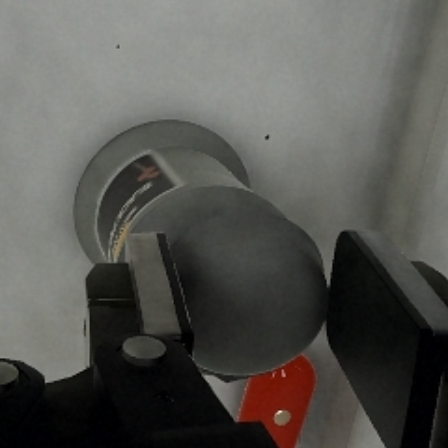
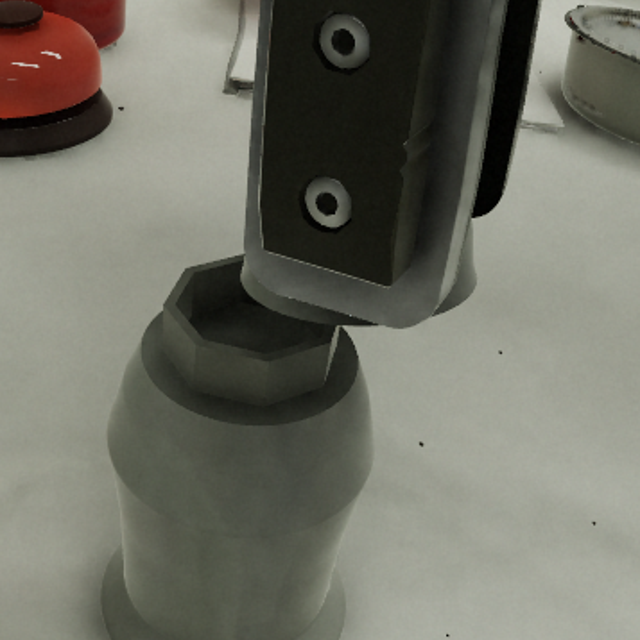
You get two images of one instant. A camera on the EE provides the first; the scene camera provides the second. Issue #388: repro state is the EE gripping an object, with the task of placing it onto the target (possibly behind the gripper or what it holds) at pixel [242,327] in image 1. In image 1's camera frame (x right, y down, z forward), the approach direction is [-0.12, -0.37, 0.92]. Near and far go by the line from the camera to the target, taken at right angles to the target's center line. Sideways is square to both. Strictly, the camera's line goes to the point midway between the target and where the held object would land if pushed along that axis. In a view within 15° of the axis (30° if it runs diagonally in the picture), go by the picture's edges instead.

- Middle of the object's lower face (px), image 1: (238, 284)
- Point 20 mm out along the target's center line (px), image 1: (277, 379)
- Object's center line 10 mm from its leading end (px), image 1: (249, 318)
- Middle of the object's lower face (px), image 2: (359, 271)
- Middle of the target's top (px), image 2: (255, 303)
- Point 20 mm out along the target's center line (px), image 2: (268, 167)
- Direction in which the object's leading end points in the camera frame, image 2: [0.05, 0.91, 0.42]
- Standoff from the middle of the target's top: 7 mm
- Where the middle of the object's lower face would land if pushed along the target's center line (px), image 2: (350, 317)
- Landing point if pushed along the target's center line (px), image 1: (226, 268)
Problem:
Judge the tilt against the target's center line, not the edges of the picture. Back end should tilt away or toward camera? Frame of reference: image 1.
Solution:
toward
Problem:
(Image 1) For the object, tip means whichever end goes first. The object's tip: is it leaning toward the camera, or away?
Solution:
toward
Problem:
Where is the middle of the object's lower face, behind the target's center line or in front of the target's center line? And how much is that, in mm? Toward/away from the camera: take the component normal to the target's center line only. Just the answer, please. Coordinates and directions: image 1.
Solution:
12 mm in front
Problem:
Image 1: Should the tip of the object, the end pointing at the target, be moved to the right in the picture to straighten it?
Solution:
No
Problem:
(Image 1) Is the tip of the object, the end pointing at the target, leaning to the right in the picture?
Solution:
Yes
